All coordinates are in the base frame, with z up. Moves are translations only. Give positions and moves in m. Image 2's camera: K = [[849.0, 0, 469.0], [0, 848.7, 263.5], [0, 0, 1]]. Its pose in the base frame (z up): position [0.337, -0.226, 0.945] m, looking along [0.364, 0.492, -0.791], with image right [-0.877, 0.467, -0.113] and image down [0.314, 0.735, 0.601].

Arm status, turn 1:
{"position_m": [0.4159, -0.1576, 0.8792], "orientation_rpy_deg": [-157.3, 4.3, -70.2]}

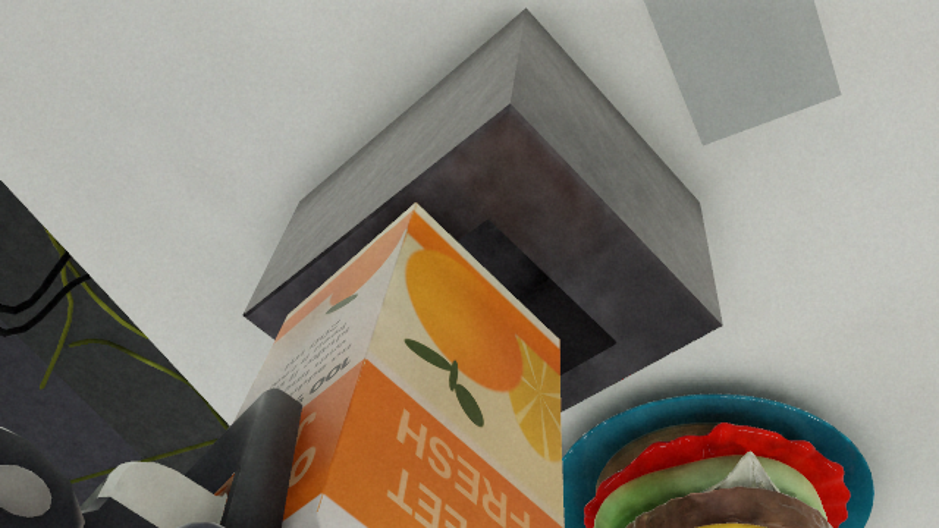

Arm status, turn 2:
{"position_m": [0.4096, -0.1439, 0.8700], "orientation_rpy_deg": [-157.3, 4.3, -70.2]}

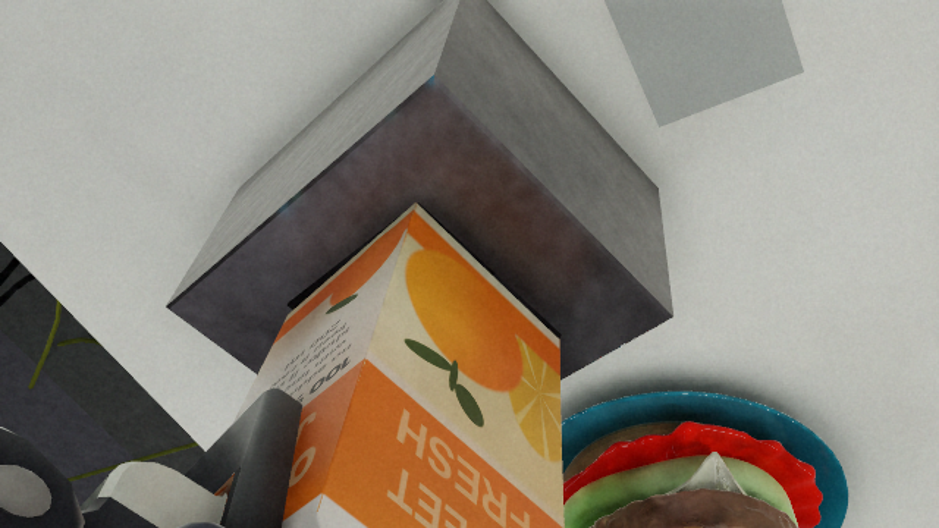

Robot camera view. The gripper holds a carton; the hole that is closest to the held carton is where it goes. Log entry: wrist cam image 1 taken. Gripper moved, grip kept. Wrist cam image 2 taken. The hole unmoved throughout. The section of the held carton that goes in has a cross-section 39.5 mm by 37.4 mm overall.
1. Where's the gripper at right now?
[0.4096, -0.1439, 0.8700]

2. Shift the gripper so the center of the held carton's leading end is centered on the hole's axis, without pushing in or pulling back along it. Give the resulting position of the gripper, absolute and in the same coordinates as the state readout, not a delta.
[0.4118, -0.1417, 0.8700]

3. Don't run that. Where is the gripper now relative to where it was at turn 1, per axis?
[-0.0063, 0.0137, -0.0092]

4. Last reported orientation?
[-157.3, 4.3, -70.2]
